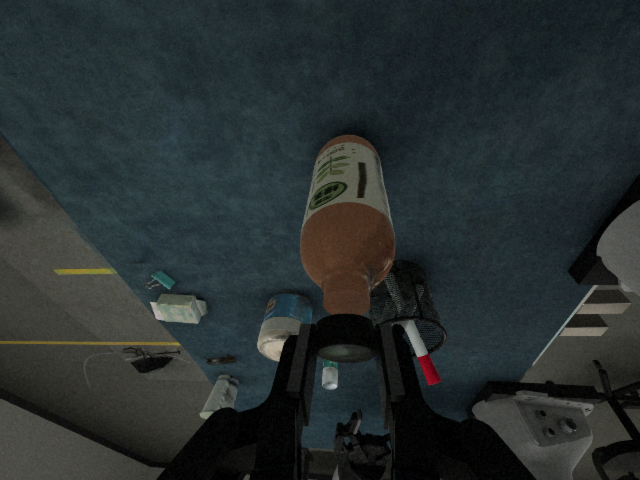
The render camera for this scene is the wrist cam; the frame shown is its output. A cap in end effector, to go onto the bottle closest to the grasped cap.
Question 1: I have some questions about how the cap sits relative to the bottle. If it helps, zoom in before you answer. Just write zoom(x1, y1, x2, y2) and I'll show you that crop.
zoom(310, 260, 420, 370)
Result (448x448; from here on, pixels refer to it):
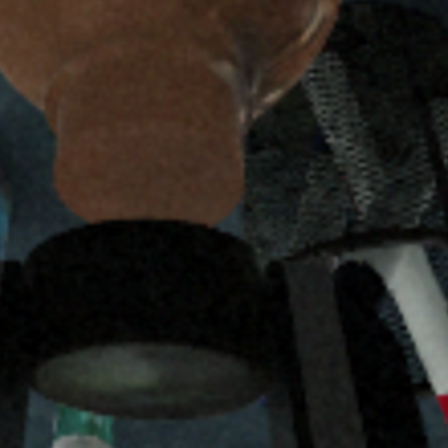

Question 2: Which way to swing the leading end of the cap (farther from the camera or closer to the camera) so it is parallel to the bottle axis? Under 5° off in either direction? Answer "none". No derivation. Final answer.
farther

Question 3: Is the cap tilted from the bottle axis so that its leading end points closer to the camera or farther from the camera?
closer

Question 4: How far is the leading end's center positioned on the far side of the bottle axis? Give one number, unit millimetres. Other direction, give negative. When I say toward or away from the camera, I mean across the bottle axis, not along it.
-2.9

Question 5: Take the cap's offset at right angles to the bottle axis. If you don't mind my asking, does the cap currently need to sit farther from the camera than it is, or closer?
farther

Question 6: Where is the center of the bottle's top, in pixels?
(149,183)

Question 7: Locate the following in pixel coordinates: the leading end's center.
(144,266)

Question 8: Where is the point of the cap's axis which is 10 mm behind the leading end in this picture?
(143,346)

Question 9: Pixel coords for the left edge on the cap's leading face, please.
(23,260)

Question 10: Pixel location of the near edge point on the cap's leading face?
(144,209)

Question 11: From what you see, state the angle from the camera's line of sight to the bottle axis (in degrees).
53°

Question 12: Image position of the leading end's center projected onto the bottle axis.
(148,279)

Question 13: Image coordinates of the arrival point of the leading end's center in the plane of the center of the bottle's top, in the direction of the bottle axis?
(145,170)

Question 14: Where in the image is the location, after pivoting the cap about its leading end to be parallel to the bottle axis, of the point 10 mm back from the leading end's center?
(143,340)
